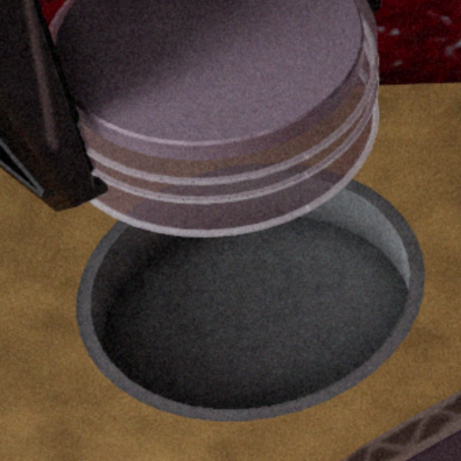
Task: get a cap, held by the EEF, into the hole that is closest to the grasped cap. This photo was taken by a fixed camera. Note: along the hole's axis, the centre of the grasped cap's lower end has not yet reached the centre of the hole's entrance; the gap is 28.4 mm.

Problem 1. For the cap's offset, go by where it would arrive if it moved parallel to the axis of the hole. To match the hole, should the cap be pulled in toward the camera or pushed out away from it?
Pushed out

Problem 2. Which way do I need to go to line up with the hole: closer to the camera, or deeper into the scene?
Deeper into the scene.
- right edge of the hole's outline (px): (407,254)
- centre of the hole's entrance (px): (248,285)
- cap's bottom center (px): (215,125)
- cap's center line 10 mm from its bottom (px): (209,60)
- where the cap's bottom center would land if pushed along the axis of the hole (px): (246,289)
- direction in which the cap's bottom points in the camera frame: [0.10, 0.65, 0.75]
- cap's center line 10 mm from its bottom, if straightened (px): (203,61)
